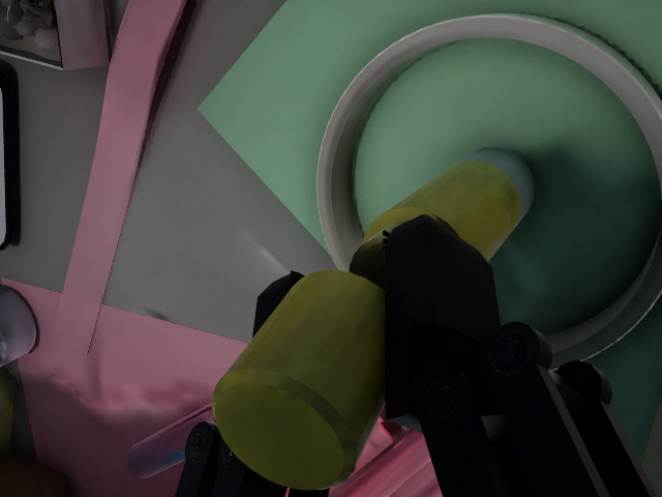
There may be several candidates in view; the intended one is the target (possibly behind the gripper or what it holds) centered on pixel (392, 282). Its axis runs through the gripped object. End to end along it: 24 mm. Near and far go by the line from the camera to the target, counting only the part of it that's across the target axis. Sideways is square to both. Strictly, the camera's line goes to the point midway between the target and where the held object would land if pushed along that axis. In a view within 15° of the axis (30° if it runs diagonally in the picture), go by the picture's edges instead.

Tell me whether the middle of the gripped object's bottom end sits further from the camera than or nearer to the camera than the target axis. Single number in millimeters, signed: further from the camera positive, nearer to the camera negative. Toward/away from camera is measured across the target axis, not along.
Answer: 3
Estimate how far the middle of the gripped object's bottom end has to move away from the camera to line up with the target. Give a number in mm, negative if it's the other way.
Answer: -3
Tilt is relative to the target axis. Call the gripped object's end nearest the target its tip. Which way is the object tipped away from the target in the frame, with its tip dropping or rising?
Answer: rising
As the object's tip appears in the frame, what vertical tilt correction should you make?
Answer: Tip tilted down
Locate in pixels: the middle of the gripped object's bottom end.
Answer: [346, 326]
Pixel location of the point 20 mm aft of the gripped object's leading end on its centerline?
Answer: [290, 416]
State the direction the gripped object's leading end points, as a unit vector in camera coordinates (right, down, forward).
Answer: [0.39, -0.51, 0.77]
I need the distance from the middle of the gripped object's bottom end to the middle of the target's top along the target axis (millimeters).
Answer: 13 mm
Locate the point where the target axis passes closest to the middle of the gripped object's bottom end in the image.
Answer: [358, 314]
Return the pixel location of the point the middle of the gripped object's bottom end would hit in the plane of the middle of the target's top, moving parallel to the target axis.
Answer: [380, 294]
